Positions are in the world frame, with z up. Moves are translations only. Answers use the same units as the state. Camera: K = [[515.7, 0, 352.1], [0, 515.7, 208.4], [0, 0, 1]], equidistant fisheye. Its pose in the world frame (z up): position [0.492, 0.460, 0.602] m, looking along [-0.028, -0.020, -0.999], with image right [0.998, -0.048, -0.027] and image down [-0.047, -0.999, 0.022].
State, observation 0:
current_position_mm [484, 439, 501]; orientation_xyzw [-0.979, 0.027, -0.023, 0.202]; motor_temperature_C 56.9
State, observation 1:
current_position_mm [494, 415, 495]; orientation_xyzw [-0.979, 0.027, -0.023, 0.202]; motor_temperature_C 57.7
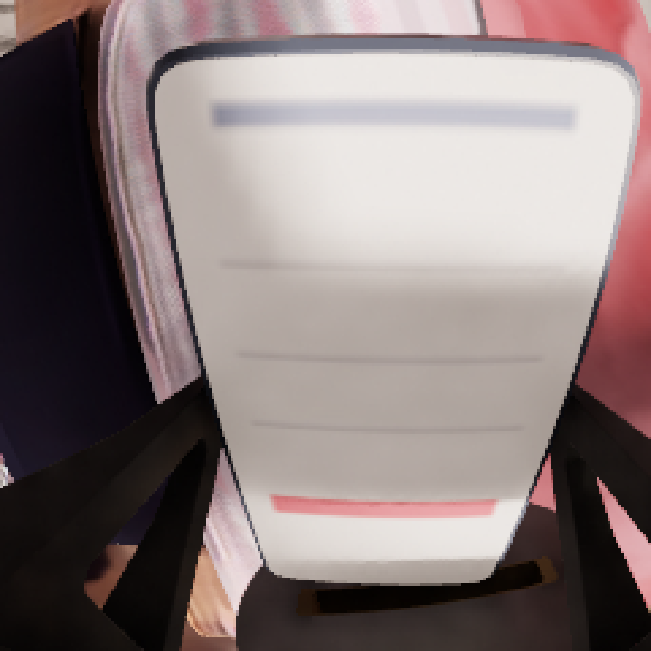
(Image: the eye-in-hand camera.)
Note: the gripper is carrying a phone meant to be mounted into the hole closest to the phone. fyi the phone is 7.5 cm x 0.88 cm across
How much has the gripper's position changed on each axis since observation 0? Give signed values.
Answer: [10, -24, -6]

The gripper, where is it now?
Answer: [494, 415, 495]

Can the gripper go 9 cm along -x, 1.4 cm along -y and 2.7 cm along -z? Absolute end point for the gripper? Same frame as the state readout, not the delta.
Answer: [404, 401, 468]
